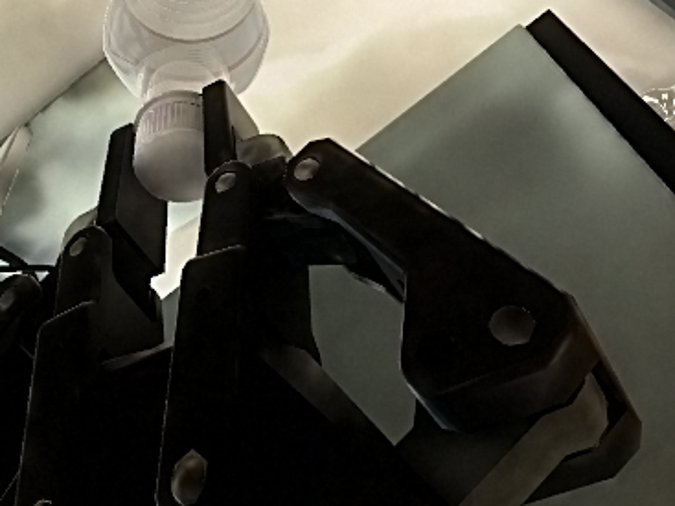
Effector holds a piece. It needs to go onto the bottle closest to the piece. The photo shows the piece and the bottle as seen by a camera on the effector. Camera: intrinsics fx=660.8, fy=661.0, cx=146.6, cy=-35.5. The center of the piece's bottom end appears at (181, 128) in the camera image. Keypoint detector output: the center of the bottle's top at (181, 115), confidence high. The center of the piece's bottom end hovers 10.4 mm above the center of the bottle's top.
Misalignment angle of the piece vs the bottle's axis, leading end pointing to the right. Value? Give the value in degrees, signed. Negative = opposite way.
-1
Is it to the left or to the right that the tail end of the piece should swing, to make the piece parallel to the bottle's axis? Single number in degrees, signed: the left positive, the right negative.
1
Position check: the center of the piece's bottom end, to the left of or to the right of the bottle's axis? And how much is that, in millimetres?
0.2 mm right
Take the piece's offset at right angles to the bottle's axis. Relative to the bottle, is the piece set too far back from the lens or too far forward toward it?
Too far forward toward the lens, 3.7 mm.
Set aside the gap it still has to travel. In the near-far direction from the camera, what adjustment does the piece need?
Move it farther from the camera.
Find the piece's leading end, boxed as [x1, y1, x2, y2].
[133, 88, 229, 165]
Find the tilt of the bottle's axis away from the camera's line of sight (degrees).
38
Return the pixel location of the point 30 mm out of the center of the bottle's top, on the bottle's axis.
(177, 188)
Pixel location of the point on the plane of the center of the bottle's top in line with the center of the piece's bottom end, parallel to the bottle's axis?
(182, 105)
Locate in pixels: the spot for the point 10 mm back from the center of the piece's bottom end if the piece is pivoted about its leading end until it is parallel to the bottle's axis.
(180, 152)
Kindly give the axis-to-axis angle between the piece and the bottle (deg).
1
